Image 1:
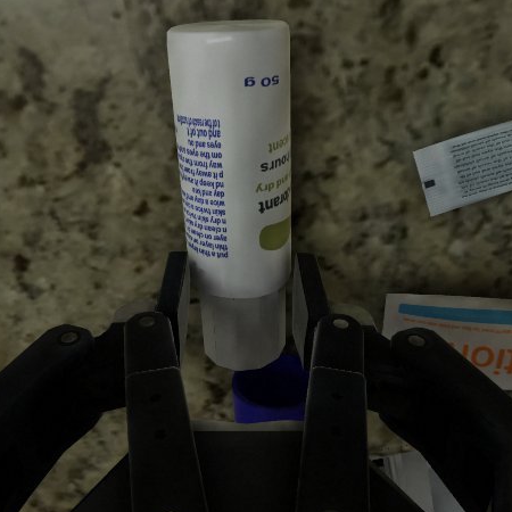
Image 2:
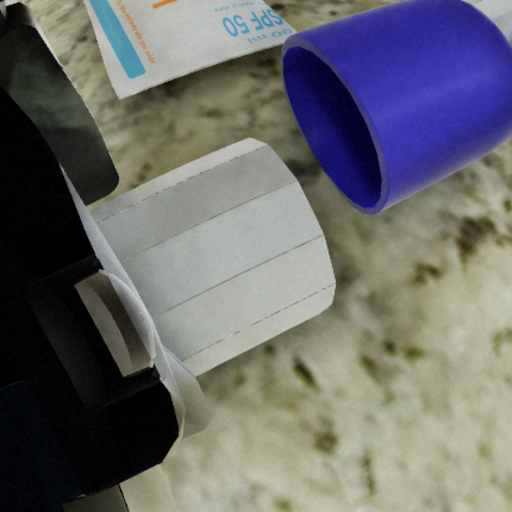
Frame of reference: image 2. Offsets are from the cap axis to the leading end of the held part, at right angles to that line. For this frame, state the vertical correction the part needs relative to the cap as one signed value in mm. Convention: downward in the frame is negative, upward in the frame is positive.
+12.2 mm
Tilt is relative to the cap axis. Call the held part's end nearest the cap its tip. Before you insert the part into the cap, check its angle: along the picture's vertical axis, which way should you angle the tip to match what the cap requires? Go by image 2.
Up
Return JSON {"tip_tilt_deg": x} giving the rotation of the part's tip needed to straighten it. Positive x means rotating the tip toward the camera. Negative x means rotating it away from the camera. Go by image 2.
{"tip_tilt_deg": 7}
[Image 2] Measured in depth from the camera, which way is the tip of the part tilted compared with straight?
Away from the camera
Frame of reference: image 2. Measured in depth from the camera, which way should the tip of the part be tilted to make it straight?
Toward the camera
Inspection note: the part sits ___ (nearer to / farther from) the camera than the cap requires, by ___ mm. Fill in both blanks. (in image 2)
Nearer to, 4.7 mm
